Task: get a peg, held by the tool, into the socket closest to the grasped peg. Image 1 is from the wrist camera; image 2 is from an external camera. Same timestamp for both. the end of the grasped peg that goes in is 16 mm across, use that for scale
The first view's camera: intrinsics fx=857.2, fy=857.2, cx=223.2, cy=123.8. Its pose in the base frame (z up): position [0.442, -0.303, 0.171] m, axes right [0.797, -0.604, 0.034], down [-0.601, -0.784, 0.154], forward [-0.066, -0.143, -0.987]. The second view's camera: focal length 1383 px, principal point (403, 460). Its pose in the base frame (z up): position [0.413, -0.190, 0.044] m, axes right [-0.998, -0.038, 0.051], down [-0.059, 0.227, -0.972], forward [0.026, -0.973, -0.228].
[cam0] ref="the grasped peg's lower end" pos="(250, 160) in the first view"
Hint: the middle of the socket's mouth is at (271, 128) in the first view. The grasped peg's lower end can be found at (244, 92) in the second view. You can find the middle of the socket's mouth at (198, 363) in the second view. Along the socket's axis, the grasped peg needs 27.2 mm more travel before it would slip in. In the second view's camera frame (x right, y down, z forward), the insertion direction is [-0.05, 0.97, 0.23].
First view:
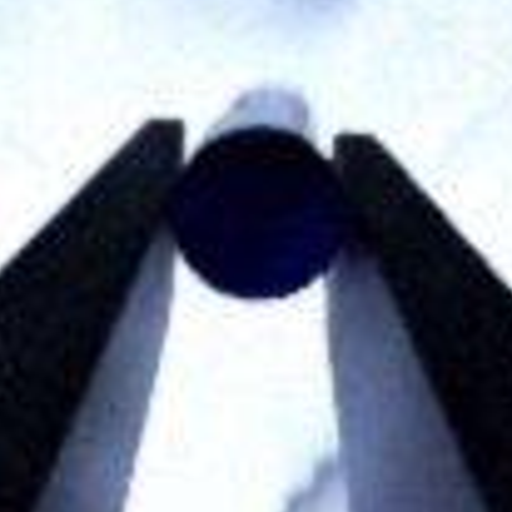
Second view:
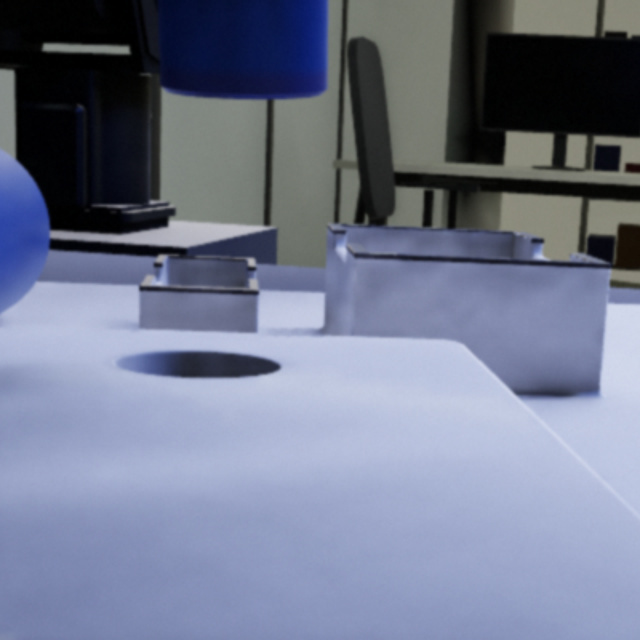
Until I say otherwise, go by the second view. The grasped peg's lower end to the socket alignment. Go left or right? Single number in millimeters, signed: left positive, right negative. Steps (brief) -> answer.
Leading end at (244, 92), socket at (198, 363)
Gap along the axis ≈ 27.2 mm
Pushed straight in, it lands at (237, 370)
Its miss has a component of 39.8 px right
Scale that way ≈ 9.88 px/mm
Offset = 39.8 / 9.88 = 4.0 mm
Final answer: 4.0
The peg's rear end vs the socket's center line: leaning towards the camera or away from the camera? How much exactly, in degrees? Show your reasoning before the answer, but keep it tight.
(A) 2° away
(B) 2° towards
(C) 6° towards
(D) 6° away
If it were straight, the peg would be seen about 91° from end-on
It's seen about 85° from end-on
Its rear end leans 91 - 85 = 6° towards the camera, so its leading end points away from the camera
Final answer: C
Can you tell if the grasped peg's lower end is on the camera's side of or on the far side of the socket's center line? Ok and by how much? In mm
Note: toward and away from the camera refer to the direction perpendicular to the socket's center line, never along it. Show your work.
Leading end at (244, 92), socket at (198, 363)
Gap along the axis ≈ 27.2 mm
Pushed straight in, it lands at (237, 370)
Its miss has a component of 6.3 px towards the camera
Scale that way ≈ 1.64 px/mm
Offset = 6.3 / 1.64 = 3.8 mm
Final answer: Camera's side, 3.8 mm
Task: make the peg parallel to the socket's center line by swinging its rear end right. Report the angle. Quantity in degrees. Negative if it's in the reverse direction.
2
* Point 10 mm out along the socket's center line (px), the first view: (276, 138)
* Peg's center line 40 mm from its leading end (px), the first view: (254, 198)
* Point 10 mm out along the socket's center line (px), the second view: (199, 266)
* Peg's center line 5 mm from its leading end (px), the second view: (244, 37)
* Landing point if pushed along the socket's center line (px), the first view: (240, 130)
